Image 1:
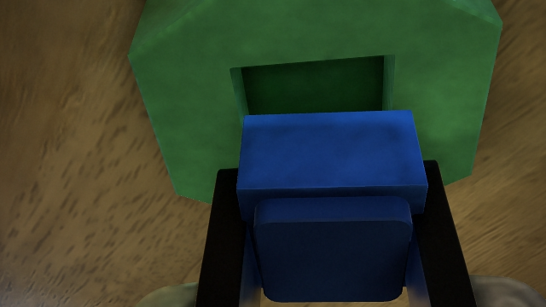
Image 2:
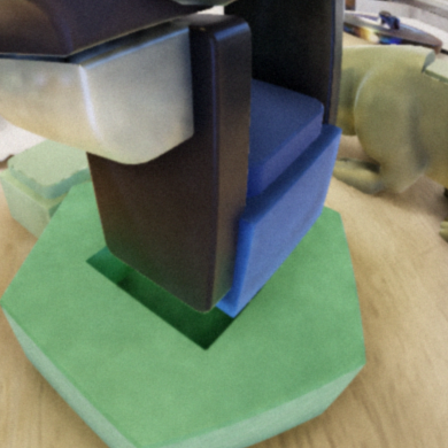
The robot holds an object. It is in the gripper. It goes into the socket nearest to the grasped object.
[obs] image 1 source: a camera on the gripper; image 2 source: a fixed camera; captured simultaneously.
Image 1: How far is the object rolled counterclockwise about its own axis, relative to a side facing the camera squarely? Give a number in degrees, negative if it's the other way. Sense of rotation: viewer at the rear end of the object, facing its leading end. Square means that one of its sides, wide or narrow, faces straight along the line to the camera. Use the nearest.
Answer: -1
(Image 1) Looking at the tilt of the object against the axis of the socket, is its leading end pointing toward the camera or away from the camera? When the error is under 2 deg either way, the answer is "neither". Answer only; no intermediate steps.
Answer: neither
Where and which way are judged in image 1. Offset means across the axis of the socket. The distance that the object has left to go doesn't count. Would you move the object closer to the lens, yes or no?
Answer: Yes
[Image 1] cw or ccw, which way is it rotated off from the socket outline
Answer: cw
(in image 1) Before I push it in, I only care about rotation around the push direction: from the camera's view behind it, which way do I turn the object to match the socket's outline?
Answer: Counterclockwise
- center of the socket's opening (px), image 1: [315, 122]
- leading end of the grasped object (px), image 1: [327, 168]
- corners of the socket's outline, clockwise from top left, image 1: [229, 67], [395, 54], [389, 169], [251, 178]
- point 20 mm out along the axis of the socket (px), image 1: [320, 190]
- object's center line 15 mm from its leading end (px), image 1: [329, 225]
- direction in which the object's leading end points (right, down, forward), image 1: [0.04, -0.71, 0.70]
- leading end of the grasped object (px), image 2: [216, 219]
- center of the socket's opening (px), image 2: [193, 255]
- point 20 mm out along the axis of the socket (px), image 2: [196, 176]
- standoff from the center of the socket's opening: 11 mm
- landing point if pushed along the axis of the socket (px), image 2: [211, 258]
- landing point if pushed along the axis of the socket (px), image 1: [324, 134]
